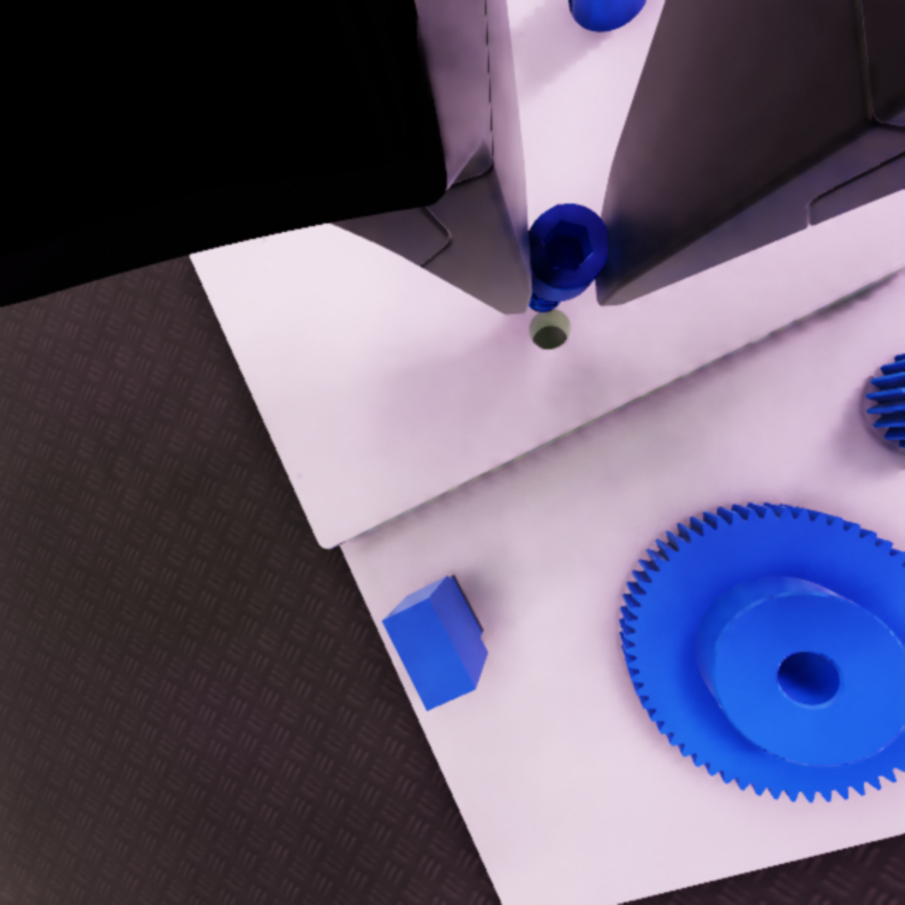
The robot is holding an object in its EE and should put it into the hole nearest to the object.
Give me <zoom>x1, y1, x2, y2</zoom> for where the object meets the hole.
<zoom>450, 190, 650, 390</zoom>
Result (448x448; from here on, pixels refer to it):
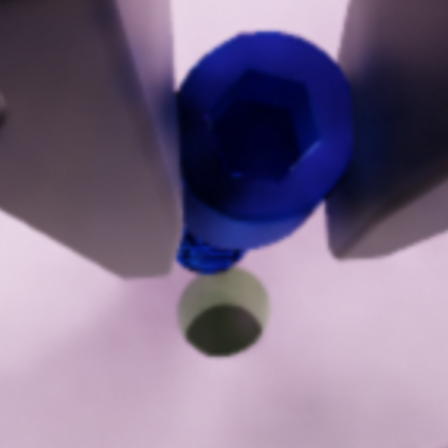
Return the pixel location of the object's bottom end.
(208, 232)
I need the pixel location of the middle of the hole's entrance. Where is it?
(223, 311)
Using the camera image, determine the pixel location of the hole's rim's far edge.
(221, 266)
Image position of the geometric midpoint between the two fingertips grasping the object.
(260, 194)
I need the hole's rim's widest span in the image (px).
93 px
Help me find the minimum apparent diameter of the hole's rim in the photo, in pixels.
87 px
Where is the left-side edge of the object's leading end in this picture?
(165, 235)
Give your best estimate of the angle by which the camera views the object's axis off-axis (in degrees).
16 deg
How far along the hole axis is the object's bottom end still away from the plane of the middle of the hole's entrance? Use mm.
Can't tell exactly from nearly end-on: probably 1 to 12 mm. A look from the side would help.
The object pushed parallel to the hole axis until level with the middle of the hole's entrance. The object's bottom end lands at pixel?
(209, 245)
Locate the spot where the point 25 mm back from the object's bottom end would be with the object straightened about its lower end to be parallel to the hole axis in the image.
(201, 114)
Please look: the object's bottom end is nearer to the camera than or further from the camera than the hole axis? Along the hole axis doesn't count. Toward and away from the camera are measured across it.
further
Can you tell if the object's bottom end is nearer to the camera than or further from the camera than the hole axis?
further
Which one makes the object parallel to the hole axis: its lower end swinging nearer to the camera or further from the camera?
nearer
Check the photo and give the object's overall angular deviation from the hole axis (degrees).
10 deg
